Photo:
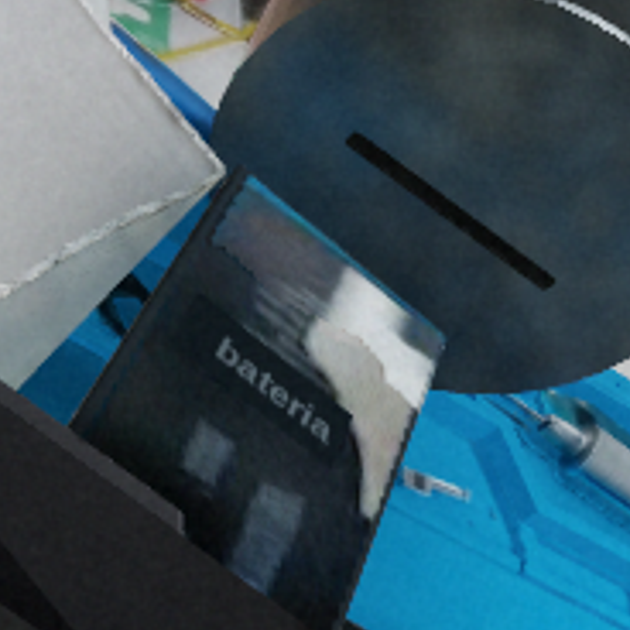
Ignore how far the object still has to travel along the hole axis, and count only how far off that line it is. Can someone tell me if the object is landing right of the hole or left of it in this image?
It's landing left of it.
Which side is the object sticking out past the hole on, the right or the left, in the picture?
left
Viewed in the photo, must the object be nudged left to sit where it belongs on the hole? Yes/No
No
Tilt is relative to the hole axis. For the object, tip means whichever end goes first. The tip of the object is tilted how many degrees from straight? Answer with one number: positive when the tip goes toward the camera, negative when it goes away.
-2°
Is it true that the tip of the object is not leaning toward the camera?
Yes
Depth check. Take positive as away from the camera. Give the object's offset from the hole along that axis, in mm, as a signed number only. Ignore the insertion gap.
-2.8
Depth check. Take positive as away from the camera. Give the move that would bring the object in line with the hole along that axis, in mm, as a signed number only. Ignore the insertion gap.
+2.8
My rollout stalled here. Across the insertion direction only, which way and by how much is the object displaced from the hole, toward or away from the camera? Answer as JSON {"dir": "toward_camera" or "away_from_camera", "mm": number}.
{"dir": "toward_camera", "mm": 2.8}
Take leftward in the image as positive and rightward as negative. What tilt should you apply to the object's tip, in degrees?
5°
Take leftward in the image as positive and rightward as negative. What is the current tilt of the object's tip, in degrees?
-5°
